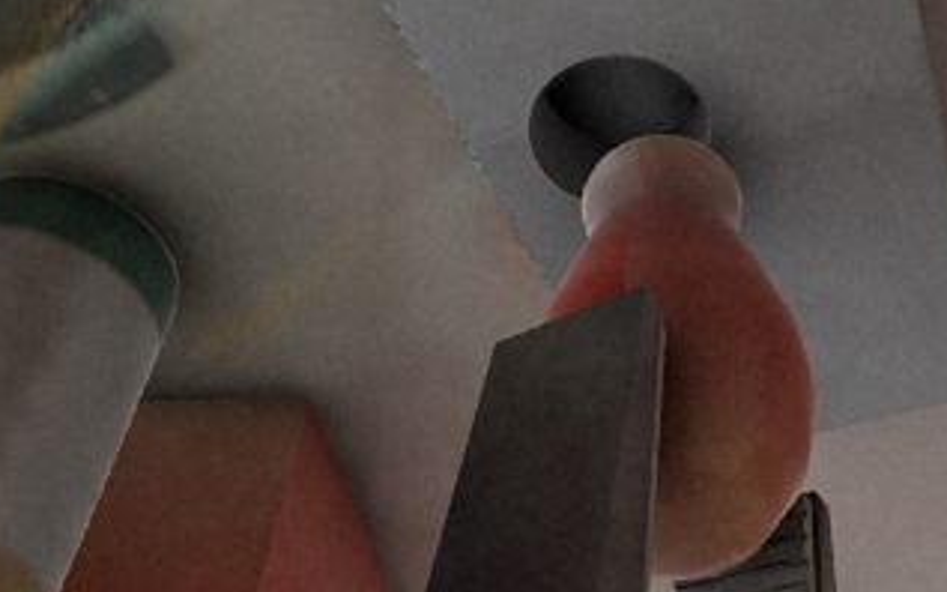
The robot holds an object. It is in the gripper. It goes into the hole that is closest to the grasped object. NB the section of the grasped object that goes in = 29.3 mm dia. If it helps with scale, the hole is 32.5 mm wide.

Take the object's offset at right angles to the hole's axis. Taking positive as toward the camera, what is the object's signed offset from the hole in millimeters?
-5.2 mm
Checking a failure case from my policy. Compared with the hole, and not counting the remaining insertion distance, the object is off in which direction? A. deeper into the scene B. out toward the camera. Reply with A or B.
A
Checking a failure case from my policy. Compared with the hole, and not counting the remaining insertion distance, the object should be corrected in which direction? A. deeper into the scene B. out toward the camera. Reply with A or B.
B
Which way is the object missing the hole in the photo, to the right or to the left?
It's missing it to the right.
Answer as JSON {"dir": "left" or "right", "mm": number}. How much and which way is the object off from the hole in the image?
{"dir": "right", "mm": 7.4}
